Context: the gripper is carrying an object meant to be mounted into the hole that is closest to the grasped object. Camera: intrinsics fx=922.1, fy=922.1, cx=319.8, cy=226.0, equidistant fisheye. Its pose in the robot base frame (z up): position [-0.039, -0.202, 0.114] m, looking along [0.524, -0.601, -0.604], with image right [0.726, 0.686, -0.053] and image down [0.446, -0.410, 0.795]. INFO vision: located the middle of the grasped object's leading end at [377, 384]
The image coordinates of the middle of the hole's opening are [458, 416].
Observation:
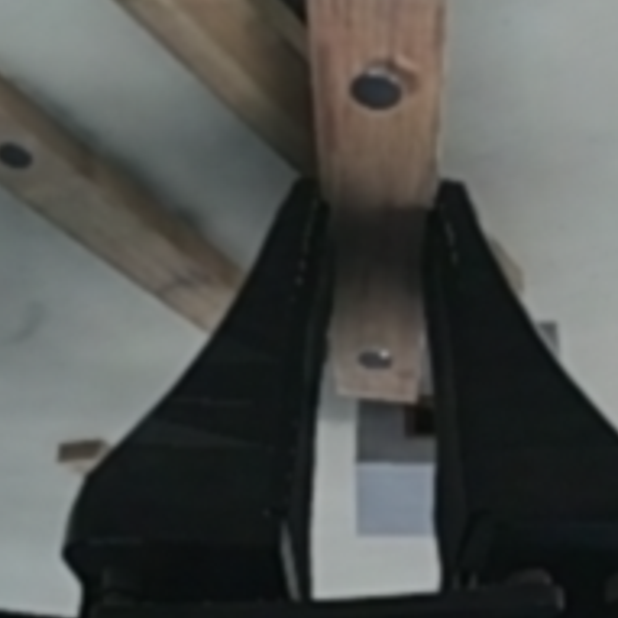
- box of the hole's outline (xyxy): [413, 398, 503, 434]
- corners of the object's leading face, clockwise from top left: [338, 365], [419, 374], [416, 403], [334, 394]
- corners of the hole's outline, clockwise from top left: [413, 398], [500, 398], [503, 434], [414, 434]
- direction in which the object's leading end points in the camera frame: [0.05, 0.61, 0.79]
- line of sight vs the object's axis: 28°
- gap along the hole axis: 6.7 mm
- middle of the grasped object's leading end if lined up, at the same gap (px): [460, 402]
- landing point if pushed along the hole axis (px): [376, 398]
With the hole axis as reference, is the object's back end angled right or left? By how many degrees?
0°
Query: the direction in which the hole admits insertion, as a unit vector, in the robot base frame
[0.72, -0.70, 0.00]
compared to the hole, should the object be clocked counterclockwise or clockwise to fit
counterclockwise
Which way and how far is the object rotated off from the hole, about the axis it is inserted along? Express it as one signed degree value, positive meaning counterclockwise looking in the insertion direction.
-7°
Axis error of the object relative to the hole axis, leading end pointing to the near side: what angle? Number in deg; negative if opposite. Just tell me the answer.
0
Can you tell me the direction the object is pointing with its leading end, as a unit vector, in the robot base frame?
[0.72, -0.69, 0.00]
